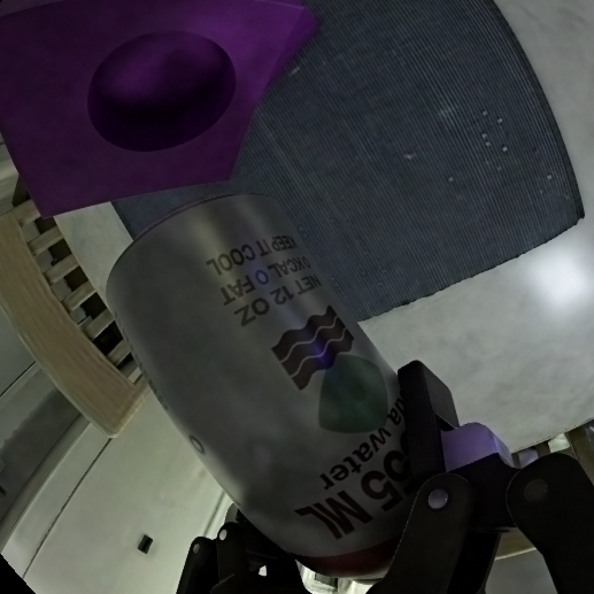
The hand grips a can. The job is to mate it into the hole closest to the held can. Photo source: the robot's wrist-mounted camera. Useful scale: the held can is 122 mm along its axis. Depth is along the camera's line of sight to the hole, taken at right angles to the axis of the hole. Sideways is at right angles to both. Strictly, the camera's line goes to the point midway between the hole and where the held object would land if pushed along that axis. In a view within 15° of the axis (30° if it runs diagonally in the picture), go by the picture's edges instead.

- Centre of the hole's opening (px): x=160, y=98
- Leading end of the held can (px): x=187, y=245
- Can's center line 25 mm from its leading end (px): x=223, y=308
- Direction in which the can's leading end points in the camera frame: [-0.58, -0.81, 0.07]
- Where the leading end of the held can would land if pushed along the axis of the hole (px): x=162, y=99
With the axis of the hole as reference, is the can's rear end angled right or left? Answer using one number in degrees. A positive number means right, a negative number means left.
13
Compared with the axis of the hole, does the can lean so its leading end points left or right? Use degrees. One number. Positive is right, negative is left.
-13
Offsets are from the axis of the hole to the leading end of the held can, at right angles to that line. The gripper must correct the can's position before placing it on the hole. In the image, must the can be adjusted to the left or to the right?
To the left
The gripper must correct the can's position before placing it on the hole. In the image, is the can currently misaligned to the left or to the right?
To the right
